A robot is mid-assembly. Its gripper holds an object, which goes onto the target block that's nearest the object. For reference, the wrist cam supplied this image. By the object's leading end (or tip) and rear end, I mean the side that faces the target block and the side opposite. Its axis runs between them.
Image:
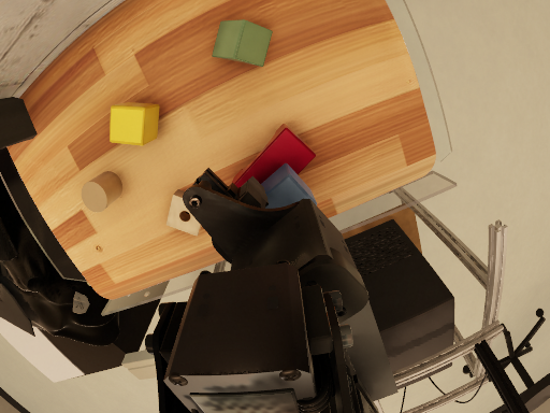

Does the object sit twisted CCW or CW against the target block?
It sits twisted 6° CW.
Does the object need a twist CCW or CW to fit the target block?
It needs a 6° twist CCW.
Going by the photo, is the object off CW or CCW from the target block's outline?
It's off 6° CW.
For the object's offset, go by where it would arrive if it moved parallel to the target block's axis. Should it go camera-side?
Yes.
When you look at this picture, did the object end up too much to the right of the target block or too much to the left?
left
